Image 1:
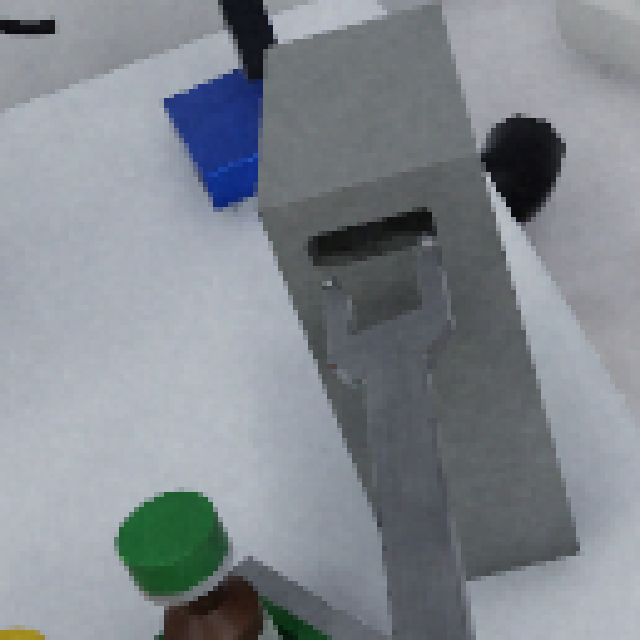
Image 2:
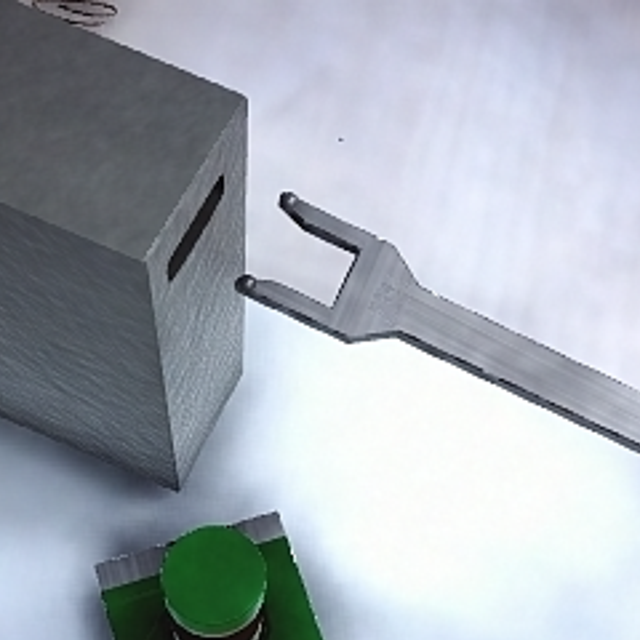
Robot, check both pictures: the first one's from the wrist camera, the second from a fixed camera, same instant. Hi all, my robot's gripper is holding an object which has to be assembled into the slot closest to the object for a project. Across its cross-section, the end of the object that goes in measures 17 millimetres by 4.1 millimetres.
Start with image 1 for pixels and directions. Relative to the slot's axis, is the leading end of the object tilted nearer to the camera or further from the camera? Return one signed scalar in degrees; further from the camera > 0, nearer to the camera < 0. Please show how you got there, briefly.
If it were straight, the object would be seen about 32° from end-on
It's seen about 37° from end-on
Its rear end leans 37 - 32 = 5° further from the camera, so its leading end points nearer to the camera
=> -5
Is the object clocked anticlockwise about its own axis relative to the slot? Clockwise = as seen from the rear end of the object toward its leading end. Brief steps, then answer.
Across its leading end, its midline runs from [322, 283] to [436, 237]
Matched to the slot, that would run from [319, 276] to [439, 244]
So it's rolled about 9° anticlockwise
=> Yes
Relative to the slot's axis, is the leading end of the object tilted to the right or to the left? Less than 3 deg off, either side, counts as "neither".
neither
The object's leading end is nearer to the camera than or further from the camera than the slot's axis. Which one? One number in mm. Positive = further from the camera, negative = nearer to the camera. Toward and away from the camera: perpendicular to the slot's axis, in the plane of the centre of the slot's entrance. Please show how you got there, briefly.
Image 1: leading end at [378, 260], slot at [371, 239]
Image 2: leading end at [258, 238], slot at [196, 228]
Let g be the gap along the axis, d the offset away from image 1's camera, and s the offset to the right in image 1
s ≈ 0.7 mm
In image 1 it looks 2.9 mm out along the axis: 0.51 g + 0.86 d = 2.9
In image 2 it looks 8.6 mm out along the axis: 0.96 g + 0.21 d + 0.2 s = 8.6
Solving: g = 9.3 mm, d = -2.1 mm
=> -2.1
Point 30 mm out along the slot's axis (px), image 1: [383, 363]
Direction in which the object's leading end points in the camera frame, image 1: [-0.11, -0.65, 0.75]
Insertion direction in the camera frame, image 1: [-0.09, -0.58, 0.81]
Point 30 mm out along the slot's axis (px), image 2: [385, 307]
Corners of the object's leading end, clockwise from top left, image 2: [283, 185], [282, 197], [232, 293], [233, 282]
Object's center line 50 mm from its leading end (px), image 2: [568, 386]
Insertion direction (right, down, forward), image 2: [-0.92, -0.39, 0.03]
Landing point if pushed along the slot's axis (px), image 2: [199, 214]
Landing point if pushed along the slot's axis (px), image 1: [375, 226]
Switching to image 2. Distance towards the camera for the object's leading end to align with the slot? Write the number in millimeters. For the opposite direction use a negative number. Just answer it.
-1.1
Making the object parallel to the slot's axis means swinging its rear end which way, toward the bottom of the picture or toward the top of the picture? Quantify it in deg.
Up, 3 deg
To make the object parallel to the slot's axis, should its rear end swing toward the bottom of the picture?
No
